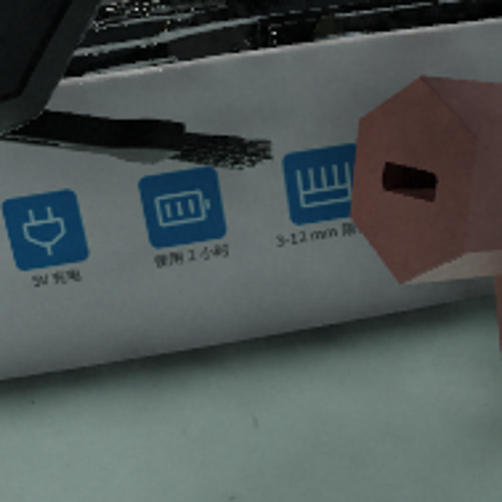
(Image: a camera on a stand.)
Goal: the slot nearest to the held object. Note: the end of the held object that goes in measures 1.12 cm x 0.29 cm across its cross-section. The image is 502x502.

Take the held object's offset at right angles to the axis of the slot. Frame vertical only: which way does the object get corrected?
Toward the bottom
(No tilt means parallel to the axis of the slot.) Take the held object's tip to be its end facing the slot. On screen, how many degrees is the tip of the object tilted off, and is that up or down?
6°, down
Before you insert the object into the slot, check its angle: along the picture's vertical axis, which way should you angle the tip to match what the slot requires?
Up
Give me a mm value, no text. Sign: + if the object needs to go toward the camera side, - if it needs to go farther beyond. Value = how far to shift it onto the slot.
-2.9
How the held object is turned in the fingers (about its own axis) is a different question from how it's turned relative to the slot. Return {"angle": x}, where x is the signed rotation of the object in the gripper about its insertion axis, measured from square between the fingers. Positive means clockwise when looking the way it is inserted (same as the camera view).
{"angle": -15}
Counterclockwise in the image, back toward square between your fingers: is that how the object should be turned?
No
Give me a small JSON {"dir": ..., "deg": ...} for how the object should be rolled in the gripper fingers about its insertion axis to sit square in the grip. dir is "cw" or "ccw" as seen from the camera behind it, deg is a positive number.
{"dir": "cw", "deg": 15}
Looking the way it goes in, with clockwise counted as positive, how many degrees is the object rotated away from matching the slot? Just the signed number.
-15
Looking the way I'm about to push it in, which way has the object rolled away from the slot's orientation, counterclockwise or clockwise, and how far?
Counterclockwise, 15°.
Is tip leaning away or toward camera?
toward
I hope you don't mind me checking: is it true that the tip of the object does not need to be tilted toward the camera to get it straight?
Yes
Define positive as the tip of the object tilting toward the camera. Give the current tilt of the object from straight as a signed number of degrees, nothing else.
10
